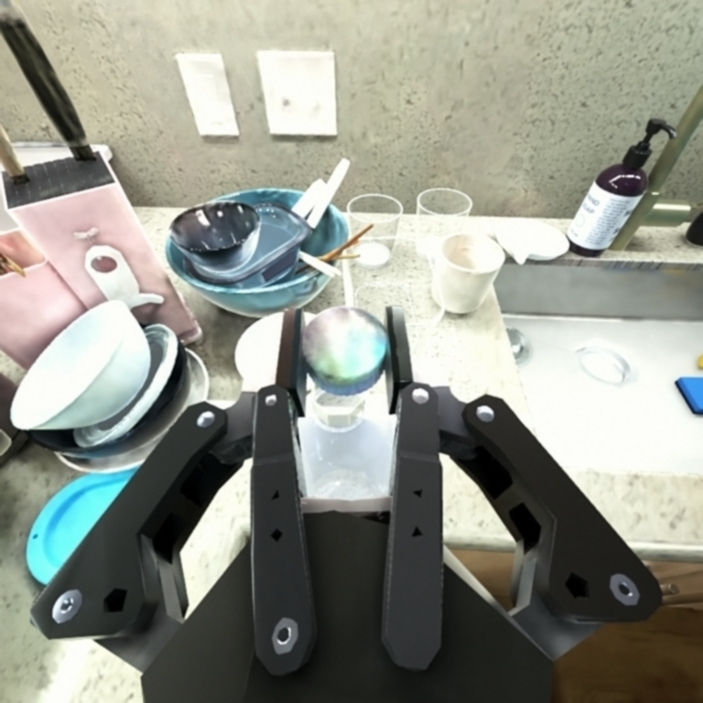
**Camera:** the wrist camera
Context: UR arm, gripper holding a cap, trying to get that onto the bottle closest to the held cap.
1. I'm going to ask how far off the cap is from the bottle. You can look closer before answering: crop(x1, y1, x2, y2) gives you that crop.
crop(260, 270, 460, 470)
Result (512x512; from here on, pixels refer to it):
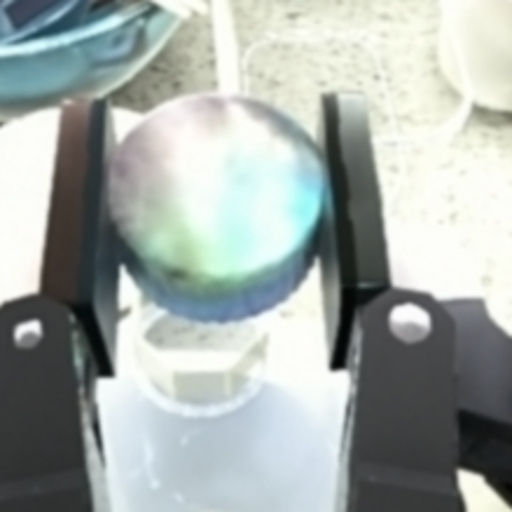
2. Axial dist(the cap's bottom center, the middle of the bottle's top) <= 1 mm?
no
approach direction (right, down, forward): [0.00, 0.62, 0.78]
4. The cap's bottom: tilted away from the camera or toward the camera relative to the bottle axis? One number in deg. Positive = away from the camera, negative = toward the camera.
9
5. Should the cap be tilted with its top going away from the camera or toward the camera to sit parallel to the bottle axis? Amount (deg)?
9 deg away
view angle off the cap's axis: 29 deg
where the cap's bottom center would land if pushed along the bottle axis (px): (220, 336)
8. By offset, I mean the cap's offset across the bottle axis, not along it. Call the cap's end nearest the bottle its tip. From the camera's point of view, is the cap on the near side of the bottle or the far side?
The near side.
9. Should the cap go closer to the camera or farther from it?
Farther
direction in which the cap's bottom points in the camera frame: [-0.01, 0.50, 0.87]
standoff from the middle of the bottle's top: 34 mm
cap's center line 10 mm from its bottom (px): (218, 197)
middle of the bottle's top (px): (199, 309)
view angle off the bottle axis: 32 deg
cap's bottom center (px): (218, 228)
